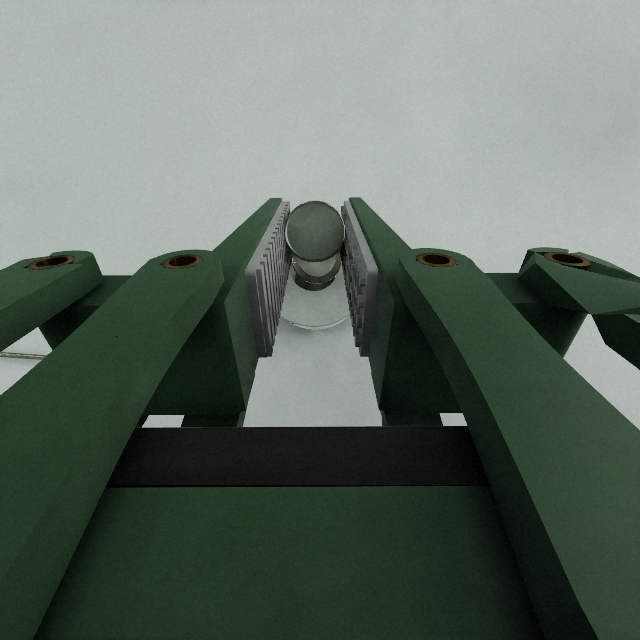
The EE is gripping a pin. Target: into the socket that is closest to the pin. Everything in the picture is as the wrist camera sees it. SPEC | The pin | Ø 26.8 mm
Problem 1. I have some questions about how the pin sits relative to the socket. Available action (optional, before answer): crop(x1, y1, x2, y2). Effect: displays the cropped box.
crop(220, 170, 390, 340)
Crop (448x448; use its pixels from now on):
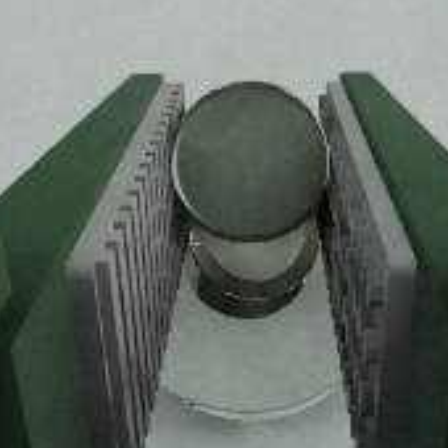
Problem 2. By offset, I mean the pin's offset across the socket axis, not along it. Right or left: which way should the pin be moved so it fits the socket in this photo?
left
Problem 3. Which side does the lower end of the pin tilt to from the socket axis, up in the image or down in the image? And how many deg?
Up, 8°
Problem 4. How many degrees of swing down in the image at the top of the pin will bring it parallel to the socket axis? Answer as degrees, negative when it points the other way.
-8
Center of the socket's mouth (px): (246, 255)
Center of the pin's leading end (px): (255, 233)
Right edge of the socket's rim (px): (311, 255)
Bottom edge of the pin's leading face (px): (255, 300)
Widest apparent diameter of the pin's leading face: 134 px
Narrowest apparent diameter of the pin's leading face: 131 px
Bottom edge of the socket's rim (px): (246, 319)
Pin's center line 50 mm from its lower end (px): (251, 186)
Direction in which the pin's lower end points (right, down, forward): [0.00, -0.07, 1.00]
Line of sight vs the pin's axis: 7°
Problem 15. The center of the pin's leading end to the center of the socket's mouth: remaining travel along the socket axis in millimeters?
Unclear when looking along the axis: roughly 2 to 21 mm. A side view would help.
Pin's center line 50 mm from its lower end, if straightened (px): (249, 137)
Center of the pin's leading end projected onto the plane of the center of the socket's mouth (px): (256, 255)
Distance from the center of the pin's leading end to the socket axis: 2.2 mm
